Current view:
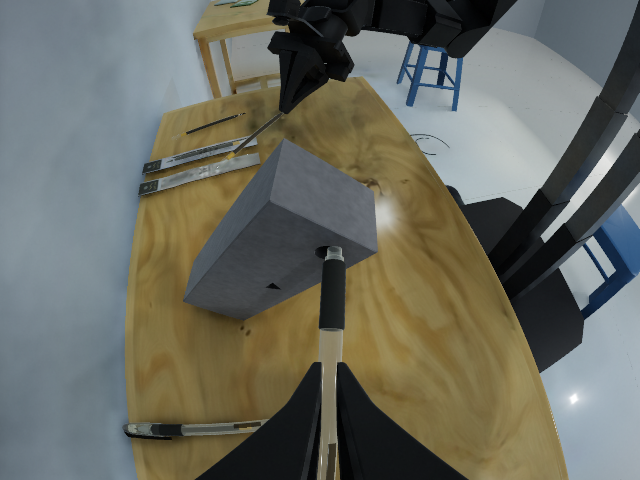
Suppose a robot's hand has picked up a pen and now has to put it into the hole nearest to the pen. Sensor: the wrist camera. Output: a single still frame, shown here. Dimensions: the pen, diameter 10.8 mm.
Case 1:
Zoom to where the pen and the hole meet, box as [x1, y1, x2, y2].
[270, 220, 410, 360]
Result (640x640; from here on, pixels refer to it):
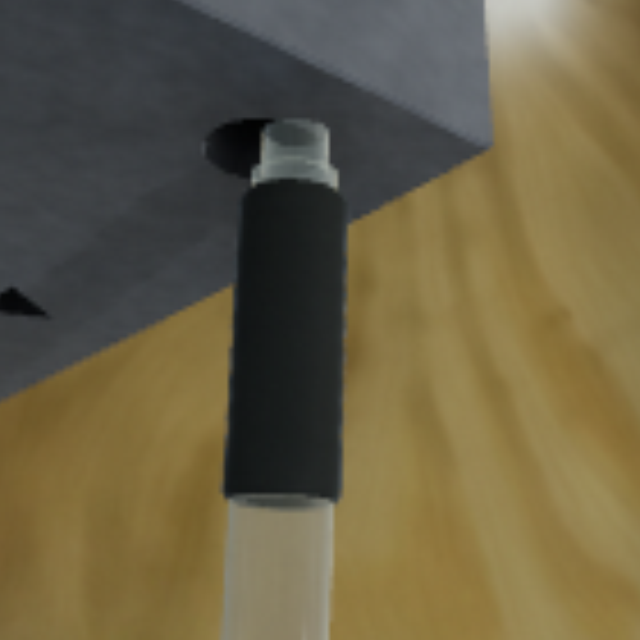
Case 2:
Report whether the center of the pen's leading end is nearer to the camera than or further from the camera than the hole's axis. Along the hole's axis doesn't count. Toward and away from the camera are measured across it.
nearer
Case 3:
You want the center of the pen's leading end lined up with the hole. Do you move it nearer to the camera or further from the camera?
further
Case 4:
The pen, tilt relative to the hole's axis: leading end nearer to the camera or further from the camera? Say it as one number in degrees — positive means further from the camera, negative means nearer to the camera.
-6.8
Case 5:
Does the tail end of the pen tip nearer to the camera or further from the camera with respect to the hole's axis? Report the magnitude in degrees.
further, 6.8 degrees
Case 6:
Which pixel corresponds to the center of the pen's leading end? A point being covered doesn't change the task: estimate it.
[296, 132]
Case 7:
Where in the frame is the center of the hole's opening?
[263, 150]
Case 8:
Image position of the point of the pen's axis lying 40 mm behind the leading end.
[279, 534]
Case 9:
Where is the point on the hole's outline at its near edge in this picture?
[264, 118]
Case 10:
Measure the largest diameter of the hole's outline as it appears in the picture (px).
121 px
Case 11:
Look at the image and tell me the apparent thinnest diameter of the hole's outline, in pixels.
62 px
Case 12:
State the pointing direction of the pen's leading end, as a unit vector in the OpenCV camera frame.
[0.05, -0.90, 0.44]
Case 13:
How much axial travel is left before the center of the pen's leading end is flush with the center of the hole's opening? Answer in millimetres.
1.6 mm
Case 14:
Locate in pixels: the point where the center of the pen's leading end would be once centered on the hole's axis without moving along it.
[262, 163]
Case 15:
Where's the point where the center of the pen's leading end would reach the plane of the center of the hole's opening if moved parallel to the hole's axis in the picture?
[296, 119]
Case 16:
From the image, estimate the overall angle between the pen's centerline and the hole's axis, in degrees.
6.8 degrees
